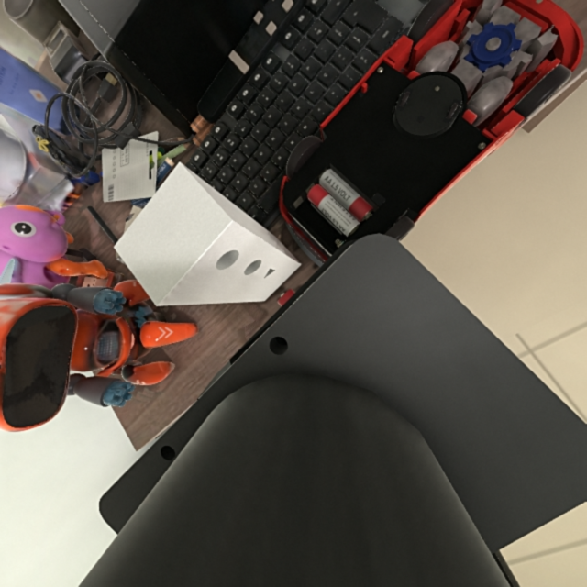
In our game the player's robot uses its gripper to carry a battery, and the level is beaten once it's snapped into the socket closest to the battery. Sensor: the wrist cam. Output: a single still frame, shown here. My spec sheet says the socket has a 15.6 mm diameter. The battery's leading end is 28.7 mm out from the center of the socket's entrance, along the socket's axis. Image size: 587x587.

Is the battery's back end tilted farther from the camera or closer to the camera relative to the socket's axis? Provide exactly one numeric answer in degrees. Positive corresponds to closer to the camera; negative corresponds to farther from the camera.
-7
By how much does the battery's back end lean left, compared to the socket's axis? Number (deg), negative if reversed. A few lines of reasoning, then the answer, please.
Leading end at (282, 293)
10 mm back along its center line: (292, 303)
If it were straight, that would be at (292, 304)
The difference has a component of 0.6 px right
At about 1.4 px/mm, that's 0.6 / 1.4 = 0.4 mm
Its back end leans asin(0.4 / 10) = 2° that way, so its leading end points left
Answer: -2
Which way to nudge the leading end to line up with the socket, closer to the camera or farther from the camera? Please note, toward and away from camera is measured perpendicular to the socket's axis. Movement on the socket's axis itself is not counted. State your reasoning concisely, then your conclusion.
Leading end at (282, 293), socket at (253, 267)
Gap along the axis ≈ 28.7 mm
Pushed straight in, it lands at (258, 265)
Its miss has a component of 1.9 px farther from the camera
Scale that way ≈ 0.53 px/mm
Offset = 1.9 / 0.53 = 3.6 mm
Answer: closer
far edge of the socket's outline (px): (255, 270)
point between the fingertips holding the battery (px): (319, 341)
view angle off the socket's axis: 67°
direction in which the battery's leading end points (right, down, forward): [-0.69, -0.72, 0.07]
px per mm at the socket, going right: 1.4
